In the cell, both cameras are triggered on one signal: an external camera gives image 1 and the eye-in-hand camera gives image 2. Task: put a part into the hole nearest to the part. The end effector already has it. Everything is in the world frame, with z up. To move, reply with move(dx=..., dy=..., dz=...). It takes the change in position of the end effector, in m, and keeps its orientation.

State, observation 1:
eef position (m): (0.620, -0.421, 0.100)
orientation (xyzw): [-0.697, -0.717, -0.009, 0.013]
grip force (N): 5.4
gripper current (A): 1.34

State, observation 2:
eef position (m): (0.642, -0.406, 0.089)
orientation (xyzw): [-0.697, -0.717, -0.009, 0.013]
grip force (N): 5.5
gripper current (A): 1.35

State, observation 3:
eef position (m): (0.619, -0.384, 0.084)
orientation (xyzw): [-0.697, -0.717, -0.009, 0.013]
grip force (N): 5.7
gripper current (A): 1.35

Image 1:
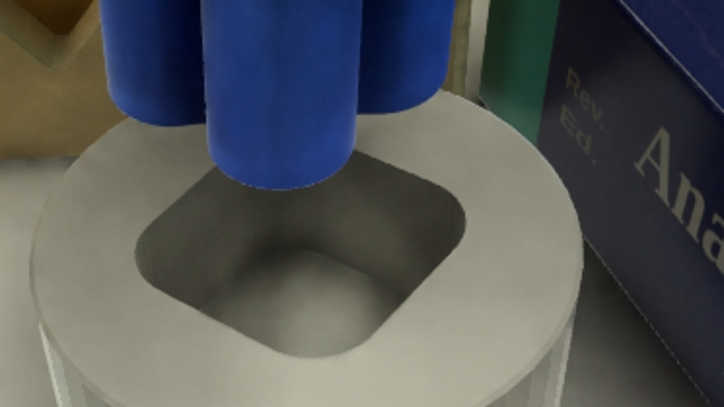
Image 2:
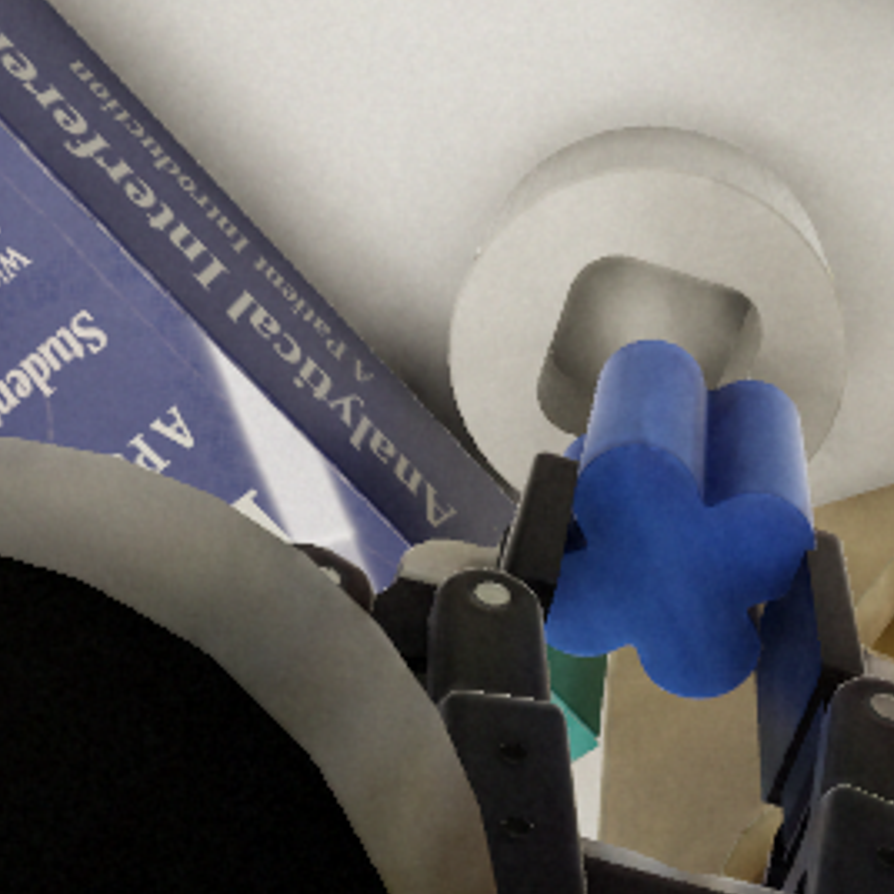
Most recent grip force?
5.7 N
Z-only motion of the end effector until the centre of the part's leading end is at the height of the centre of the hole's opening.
move(dx=0.000, dy=0.000, dz=-0.019)
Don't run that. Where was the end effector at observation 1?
(0.620, -0.421, 0.100)
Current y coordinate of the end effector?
-0.384
